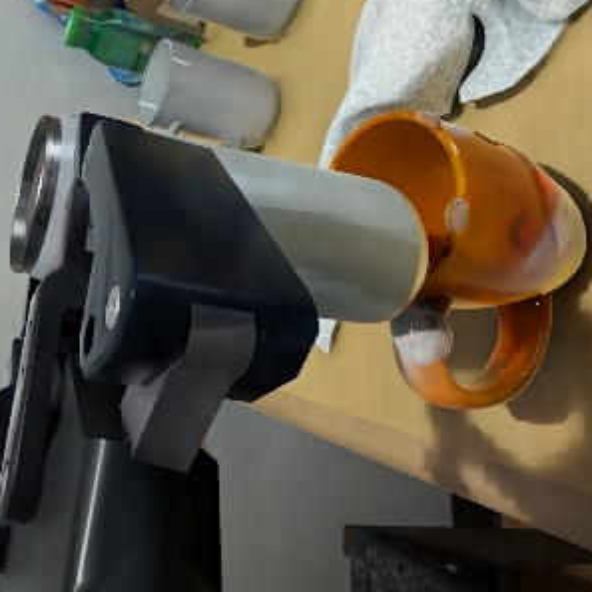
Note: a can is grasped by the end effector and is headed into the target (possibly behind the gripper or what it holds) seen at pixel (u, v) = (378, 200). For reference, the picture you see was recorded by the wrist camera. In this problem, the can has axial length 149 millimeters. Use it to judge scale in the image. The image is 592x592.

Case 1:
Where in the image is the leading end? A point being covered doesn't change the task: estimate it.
(381, 252)
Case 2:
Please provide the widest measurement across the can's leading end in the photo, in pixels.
116 px
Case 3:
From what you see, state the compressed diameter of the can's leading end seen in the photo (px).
89 px
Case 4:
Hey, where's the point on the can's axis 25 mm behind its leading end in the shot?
(332, 243)
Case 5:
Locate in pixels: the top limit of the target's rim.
(393, 117)
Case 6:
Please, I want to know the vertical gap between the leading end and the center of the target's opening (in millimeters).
11 mm
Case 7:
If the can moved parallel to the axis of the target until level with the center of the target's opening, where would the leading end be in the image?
(403, 256)
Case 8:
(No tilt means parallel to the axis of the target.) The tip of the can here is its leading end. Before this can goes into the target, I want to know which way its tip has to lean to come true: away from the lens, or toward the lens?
Toward the lens
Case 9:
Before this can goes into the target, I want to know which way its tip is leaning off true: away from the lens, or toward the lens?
Away from the lens
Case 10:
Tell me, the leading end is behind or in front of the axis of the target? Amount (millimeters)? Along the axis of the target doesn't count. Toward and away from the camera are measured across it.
in front, 19 mm
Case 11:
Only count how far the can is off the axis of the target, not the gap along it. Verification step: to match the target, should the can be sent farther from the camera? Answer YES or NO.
YES
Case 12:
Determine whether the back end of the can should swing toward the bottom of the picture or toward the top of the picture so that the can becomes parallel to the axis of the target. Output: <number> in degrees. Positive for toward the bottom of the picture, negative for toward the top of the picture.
-1
